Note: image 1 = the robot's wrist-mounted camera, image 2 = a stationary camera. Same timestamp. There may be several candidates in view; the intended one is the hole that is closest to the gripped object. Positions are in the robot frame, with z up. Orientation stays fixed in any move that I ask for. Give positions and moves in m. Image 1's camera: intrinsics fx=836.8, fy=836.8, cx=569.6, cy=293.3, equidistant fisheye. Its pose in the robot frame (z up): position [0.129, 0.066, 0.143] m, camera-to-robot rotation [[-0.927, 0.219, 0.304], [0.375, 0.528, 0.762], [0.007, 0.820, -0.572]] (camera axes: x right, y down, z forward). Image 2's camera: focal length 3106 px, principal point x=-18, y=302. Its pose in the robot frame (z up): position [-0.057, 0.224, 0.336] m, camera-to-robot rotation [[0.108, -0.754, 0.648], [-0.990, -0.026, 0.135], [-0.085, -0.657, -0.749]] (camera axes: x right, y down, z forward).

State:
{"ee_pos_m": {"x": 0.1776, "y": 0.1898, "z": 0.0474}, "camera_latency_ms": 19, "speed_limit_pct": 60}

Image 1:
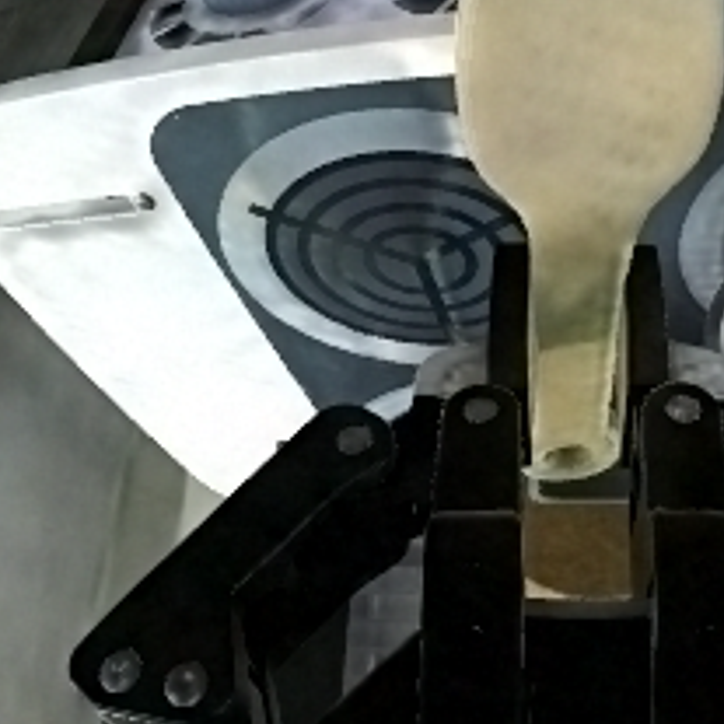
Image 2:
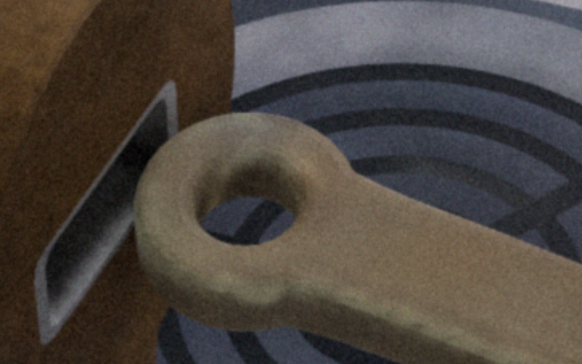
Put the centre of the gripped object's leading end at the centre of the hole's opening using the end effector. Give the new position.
{"x": 0.1702, "y": 0.1939, "z": 0.0497}
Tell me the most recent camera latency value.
19 ms
